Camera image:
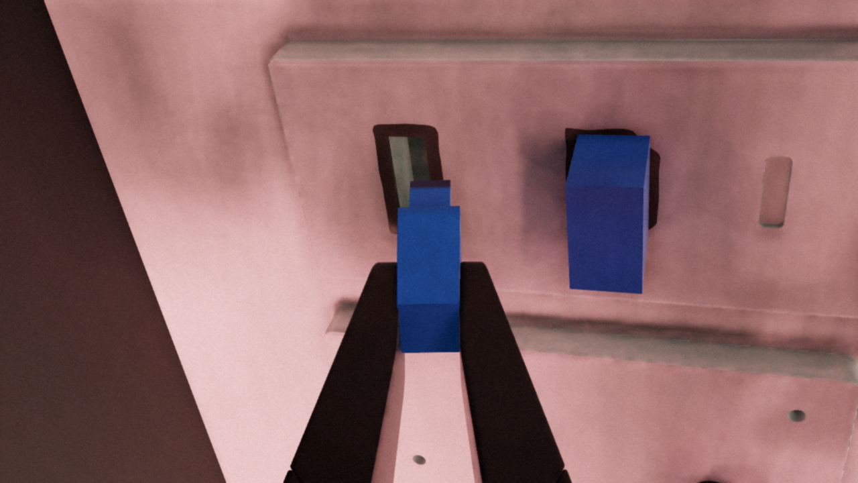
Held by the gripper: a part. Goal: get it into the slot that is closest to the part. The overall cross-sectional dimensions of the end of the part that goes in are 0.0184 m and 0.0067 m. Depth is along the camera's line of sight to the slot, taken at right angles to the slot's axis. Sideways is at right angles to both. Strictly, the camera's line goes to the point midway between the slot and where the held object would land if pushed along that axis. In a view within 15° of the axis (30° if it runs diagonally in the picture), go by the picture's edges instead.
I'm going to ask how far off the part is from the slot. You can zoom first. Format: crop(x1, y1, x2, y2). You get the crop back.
crop(230, 90, 530, 390)
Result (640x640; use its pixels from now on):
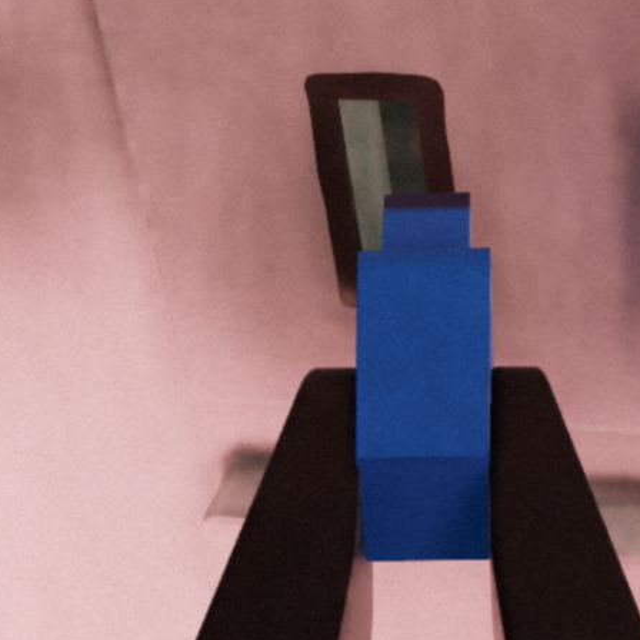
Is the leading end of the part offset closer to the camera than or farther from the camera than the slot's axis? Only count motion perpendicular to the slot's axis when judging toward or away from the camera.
Closer
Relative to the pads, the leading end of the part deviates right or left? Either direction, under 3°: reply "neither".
neither
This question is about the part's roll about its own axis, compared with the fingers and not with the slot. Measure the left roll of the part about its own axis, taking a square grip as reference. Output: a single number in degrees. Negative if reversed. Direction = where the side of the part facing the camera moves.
0.7
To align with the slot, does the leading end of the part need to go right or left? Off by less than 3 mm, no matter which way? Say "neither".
Left
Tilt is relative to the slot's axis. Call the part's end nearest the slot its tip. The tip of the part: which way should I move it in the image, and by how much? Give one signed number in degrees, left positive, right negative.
-13.2°
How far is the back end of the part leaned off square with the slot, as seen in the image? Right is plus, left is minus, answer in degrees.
13.2°
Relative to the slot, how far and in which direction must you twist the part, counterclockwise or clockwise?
Twist it 4.2° counterclockwise.
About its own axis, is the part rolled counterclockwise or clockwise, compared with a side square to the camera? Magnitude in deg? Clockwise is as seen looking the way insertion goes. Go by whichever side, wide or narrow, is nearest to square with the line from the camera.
4.0° counterclockwise
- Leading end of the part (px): [432, 290]
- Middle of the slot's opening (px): [388, 196]
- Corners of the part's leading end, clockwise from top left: [384, 194], [470, 191], [477, 378], [397, 380]
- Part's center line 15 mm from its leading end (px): [429, 409]
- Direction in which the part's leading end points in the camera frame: [0.02, -0.60, 0.80]
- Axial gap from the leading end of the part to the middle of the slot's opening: 16.6 mm
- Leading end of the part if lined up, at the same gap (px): [331, 302]
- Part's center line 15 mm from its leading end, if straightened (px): [379, 404]
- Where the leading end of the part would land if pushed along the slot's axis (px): [482, 182]
